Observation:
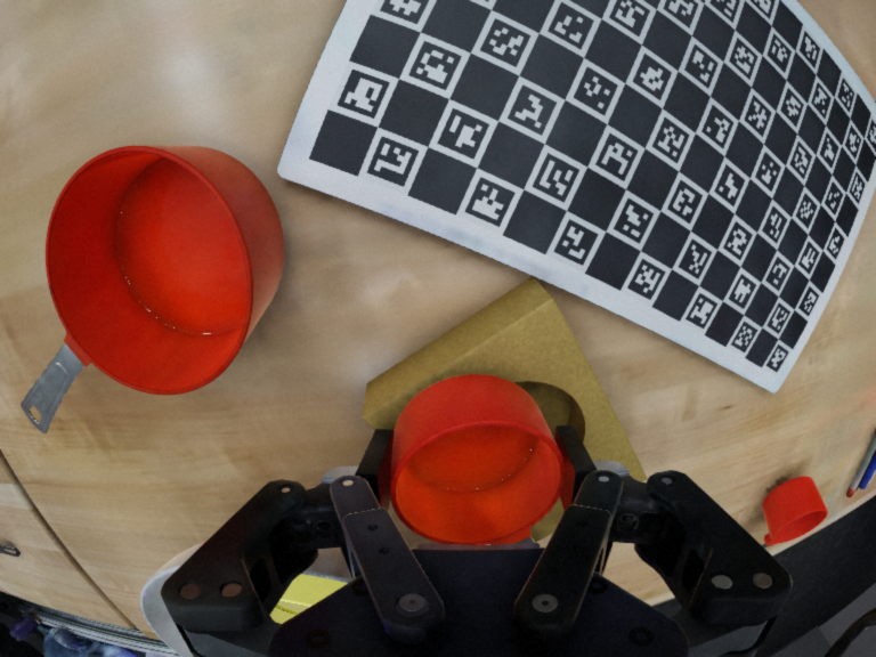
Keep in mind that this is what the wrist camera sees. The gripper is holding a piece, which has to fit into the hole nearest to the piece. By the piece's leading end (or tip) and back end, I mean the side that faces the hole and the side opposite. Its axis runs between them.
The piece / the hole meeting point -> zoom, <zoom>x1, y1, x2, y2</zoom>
<zoom>180, 187, 650, 657</zoom>
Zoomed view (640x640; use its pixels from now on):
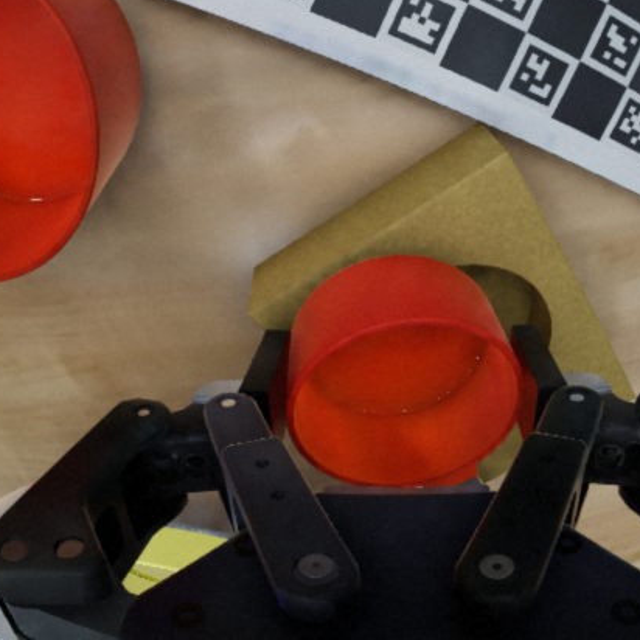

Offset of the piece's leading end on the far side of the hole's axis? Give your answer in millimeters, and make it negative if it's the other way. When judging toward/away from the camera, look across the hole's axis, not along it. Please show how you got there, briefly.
Leading end at (392, 338), hole at (457, 351)
Gap along the axis ≈ 2.0 mm
Pushed straight in, it lands at (391, 335)
Its miss has a component of 33.9 px closer to the camera
Scale that way ≈ 2.46 px/mm
Offset = 33.9 / 2.46 = 13.8 mm
Final answer: -13.8

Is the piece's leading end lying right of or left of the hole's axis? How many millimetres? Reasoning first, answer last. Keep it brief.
Leading end at (392, 338), hole at (457, 351)
Gap along the axis ≈ 2.0 mm
Pushed straight in, it lands at (391, 335)
Its miss has a component of 58.7 px left
Scale that way ≈ 3.23 px/mm
Offset = 58.7 / 3.23 = 18.2 mm
Final answer: Left, 18.2 mm

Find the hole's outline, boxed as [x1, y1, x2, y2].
[357, 265, 551, 421]

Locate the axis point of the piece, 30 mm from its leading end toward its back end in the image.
(406, 407)

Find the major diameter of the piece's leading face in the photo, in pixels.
199 px

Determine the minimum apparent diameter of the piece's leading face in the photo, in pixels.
154 px

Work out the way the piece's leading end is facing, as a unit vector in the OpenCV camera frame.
[-0.07, -0.40, 0.91]

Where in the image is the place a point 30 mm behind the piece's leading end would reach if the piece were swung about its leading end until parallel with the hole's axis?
(407, 407)
